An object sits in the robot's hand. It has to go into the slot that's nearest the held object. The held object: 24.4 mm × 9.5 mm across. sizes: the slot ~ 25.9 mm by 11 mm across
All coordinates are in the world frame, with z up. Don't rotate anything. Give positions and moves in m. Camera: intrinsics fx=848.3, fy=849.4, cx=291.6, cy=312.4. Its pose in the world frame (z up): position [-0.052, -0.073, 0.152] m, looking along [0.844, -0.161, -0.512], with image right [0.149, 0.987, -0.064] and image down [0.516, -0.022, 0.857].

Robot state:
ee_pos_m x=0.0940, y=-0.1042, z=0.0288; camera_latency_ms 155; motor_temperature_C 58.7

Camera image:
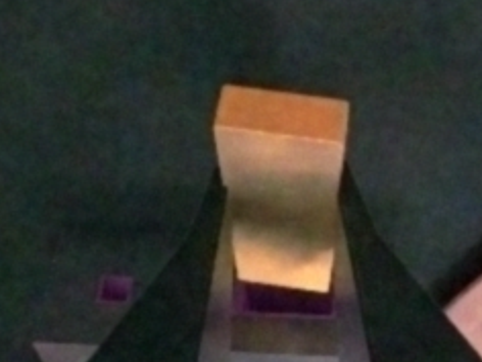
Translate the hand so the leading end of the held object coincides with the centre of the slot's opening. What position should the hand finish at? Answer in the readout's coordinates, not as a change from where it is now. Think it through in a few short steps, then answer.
Now at x=0.0940, y=-0.1042, z=0.0288
Move by x=0.0184, y=-0.0025, z=-0.0030
x: 0.0940 + 0.0184 = 0.1124
y: -0.1042 - 0.0025 = -0.1067
z: 0.0288 - 0.0030 = 0.0258
=> x=0.1124, y=-0.1067, z=0.0258
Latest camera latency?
155 ms
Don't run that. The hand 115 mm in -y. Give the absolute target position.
x=0.0940, y=-0.2192, z=0.0288
